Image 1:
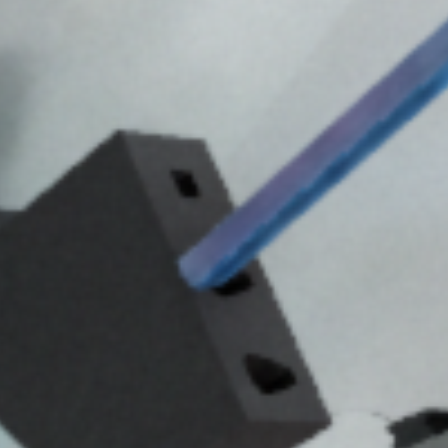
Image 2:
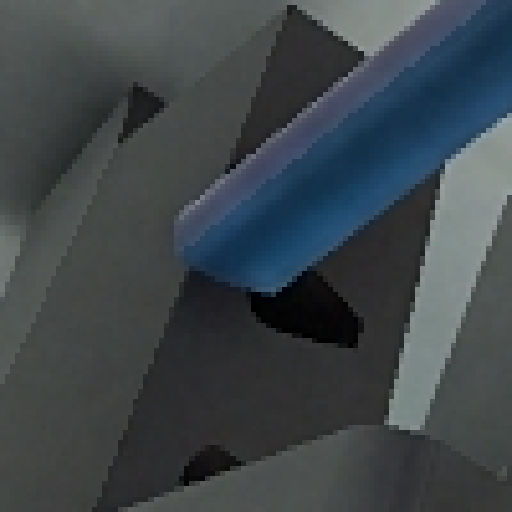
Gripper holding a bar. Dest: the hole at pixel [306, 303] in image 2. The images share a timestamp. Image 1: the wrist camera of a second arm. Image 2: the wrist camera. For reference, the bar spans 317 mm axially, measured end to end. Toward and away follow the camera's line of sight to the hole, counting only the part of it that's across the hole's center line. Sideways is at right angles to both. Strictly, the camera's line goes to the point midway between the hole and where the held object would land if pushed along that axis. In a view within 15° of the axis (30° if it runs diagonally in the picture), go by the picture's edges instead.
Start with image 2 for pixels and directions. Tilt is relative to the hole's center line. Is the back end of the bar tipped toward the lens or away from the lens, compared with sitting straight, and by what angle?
Away from the lens, 5.1°
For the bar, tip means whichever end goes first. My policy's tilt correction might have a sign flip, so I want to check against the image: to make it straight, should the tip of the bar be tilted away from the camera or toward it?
The tip should be tilted away from the camera.
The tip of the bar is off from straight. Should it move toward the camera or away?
away
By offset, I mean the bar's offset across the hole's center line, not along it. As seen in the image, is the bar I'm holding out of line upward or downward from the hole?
upward
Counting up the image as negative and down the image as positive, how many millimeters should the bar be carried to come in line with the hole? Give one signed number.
+9.1 mm
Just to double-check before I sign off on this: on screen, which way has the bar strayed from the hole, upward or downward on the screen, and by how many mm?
Upward, 9.1 mm
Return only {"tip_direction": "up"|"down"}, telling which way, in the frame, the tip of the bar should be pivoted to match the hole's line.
{"tip_direction": "up"}
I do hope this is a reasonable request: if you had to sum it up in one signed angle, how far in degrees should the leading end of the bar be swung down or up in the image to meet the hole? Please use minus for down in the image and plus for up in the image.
+2.3°
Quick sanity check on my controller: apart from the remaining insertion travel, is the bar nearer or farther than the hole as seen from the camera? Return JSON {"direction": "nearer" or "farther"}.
{"direction": "nearer"}
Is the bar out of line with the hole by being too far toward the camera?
Yes
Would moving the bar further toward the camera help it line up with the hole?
No
